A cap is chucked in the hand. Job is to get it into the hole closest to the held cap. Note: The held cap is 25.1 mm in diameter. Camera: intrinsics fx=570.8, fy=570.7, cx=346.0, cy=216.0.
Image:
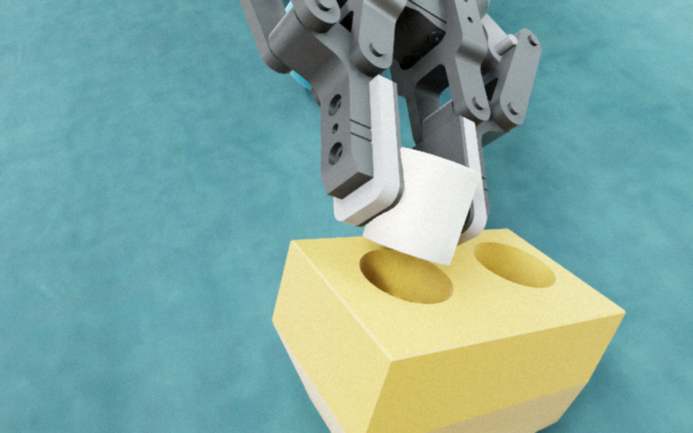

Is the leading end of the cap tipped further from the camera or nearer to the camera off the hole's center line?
nearer
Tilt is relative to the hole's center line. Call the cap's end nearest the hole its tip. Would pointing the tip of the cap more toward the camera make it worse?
Yes
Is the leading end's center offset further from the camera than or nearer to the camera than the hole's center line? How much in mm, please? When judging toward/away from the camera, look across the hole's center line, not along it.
nearer, 4 mm
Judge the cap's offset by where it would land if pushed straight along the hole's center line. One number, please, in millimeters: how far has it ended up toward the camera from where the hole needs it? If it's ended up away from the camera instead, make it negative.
+4 mm
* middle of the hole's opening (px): [406, 274]
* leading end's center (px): [405, 250]
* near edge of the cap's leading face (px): [404, 253]
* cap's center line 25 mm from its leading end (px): [434, 164]
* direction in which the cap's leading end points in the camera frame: [-0.32, 0.95, 0.04]
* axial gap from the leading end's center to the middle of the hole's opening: 9 mm
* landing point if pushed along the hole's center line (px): [396, 279]
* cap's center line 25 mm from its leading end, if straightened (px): [433, 167]
